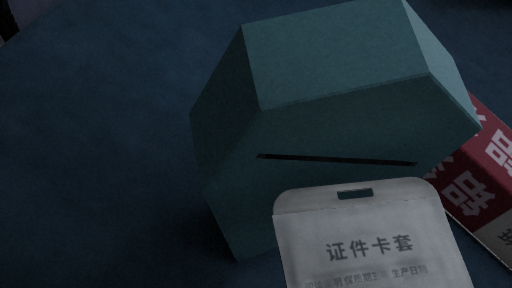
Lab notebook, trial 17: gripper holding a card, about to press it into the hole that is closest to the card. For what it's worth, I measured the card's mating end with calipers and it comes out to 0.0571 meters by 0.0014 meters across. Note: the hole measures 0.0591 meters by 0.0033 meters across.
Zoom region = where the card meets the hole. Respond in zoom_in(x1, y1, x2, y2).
zoom_in(220, 28, 480, 288)
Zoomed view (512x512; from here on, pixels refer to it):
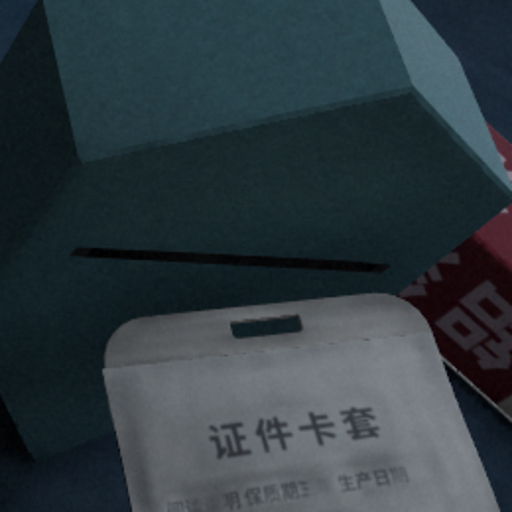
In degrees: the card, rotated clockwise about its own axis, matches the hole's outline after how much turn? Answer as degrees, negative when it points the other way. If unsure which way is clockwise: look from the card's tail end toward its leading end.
18
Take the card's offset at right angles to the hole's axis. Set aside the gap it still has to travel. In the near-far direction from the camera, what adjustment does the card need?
Move it farther from the camera.
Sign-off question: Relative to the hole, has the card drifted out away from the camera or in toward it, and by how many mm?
In toward the camera, 2 mm
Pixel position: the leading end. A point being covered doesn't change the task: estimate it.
[258, 304]
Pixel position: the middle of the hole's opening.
[241, 260]
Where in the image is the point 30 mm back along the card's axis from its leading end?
[306, 473]
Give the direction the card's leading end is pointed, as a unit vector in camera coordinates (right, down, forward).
[-0.18, -0.85, 0.50]
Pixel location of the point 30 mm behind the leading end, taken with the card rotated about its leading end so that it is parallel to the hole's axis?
[307, 474]
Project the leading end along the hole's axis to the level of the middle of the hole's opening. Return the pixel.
[243, 254]
